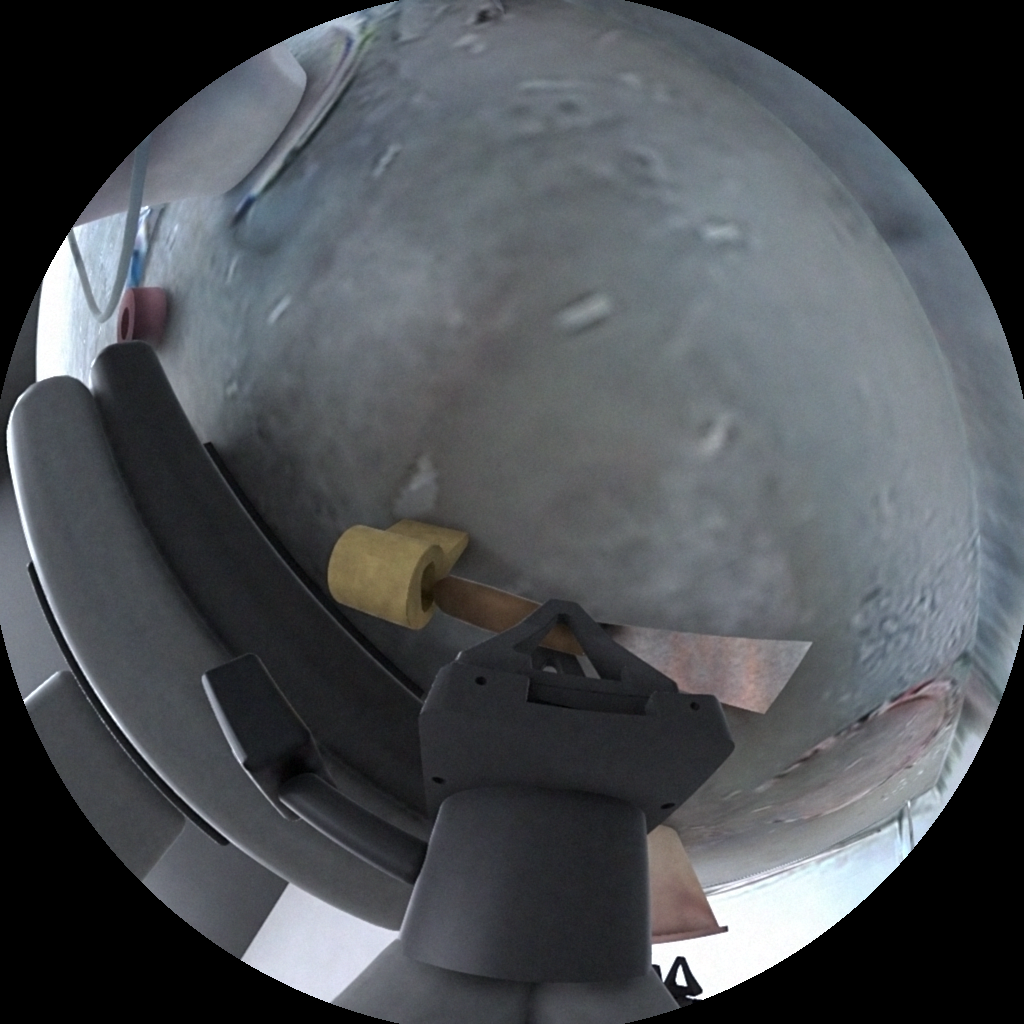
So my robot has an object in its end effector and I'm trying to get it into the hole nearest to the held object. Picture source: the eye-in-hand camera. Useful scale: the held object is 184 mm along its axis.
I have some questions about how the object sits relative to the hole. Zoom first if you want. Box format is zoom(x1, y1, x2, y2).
zoom(380, 520, 560, 700)
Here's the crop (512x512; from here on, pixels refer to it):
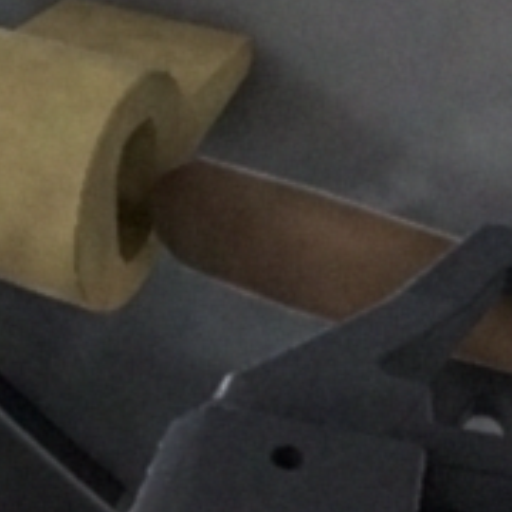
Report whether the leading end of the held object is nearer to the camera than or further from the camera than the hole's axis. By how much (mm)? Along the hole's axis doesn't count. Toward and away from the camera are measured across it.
12 mm further
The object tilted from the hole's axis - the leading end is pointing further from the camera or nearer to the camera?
further
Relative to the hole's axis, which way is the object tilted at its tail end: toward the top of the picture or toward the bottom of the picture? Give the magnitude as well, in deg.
4° down
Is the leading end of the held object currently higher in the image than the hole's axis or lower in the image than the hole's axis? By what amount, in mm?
1 mm lower
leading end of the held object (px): (163, 203)
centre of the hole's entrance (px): (137, 192)
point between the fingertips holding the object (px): (506, 290)
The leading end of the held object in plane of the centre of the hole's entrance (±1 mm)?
yes
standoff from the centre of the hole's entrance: 1 mm
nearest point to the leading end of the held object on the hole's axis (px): (141, 193)
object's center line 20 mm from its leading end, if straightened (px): (267, 231)
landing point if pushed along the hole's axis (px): (160, 202)
